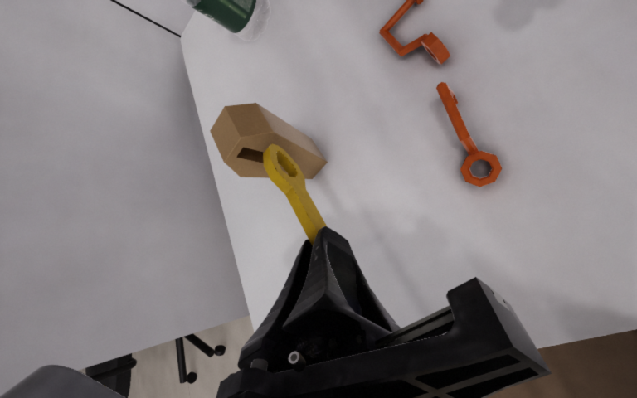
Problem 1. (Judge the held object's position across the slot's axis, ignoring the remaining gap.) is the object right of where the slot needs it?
yes

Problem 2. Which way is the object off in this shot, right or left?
It's off to the right.

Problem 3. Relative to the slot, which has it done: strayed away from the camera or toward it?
toward

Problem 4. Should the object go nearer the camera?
No

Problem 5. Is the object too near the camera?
Yes

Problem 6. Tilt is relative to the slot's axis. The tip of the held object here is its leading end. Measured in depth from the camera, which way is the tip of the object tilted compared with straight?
Toward the camera

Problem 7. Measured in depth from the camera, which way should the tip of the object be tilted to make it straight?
Away from the camera
